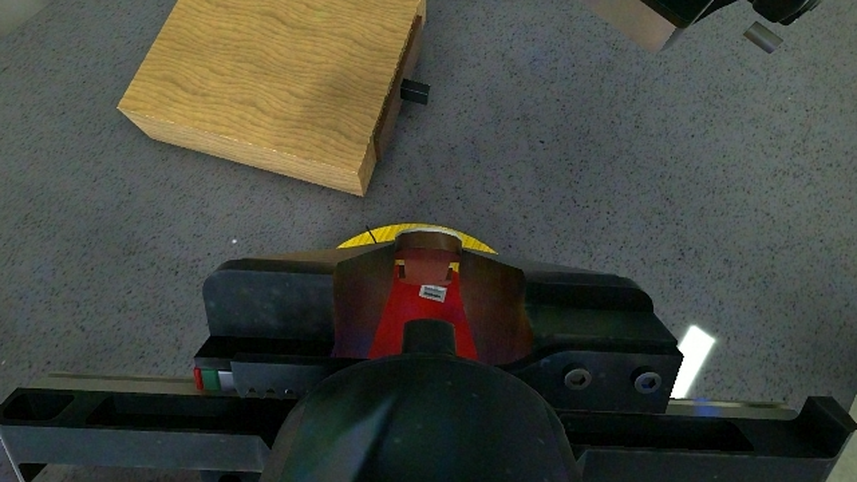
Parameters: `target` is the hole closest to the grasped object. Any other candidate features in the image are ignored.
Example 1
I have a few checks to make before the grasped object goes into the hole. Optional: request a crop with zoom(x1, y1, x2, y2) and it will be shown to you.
zoom(340, 230, 480, 370)
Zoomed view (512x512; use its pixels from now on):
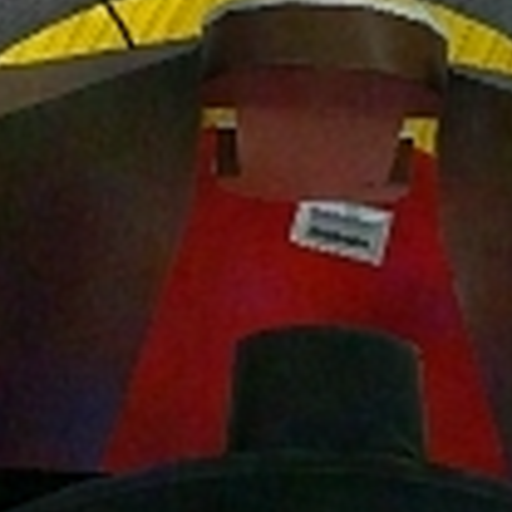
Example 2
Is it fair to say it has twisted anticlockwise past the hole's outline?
Yes
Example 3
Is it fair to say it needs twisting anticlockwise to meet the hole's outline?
No
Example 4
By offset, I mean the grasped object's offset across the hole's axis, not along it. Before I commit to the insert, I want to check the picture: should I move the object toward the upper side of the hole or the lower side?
Move it toward the lower side in the picture.
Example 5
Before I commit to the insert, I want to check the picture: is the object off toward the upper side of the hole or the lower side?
It's off toward the upper side in the picture.
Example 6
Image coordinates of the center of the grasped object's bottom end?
(309, 197)
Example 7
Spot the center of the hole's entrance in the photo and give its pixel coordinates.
(341, 226)
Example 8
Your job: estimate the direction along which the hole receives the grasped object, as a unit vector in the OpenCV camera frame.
[-0.04, 0.29, 0.96]
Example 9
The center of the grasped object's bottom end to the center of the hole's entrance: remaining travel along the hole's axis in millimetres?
Hard to tell when looking along the axis: roughly 0 to 22 mm. A side view would settle it.
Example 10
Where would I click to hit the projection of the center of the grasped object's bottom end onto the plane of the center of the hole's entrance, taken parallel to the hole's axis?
(308, 202)
